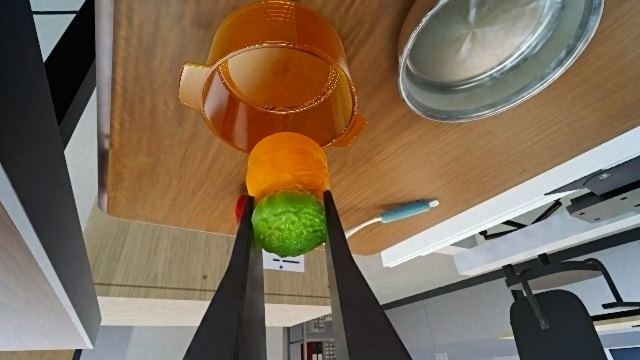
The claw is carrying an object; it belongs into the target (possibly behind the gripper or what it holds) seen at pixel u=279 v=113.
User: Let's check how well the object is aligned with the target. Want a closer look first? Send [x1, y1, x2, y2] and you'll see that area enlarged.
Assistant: [110, 0, 430, 320]
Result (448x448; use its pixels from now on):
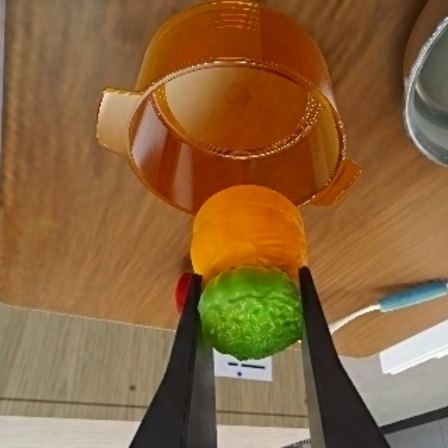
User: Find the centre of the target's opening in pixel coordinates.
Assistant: (237,159)
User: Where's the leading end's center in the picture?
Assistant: (249,231)
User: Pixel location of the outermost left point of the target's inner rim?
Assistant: (131,156)
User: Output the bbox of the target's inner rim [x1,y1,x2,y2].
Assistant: [130, 68, 338, 219]
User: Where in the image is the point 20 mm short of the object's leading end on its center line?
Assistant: (249,268)
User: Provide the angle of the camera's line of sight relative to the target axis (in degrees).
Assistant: 45
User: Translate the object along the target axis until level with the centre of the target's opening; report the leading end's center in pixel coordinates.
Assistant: (249,159)
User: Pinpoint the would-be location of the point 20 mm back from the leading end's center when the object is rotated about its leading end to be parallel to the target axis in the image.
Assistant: (250,282)
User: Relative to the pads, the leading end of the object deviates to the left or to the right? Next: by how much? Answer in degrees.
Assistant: 0 degrees
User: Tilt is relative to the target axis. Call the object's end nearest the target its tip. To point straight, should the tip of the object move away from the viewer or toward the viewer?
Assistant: toward
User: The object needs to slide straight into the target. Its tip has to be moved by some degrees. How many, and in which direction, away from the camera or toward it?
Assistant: 19 degrees, toward the camera.
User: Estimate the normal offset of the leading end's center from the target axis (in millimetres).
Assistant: 4.4
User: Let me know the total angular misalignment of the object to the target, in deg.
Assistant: 19
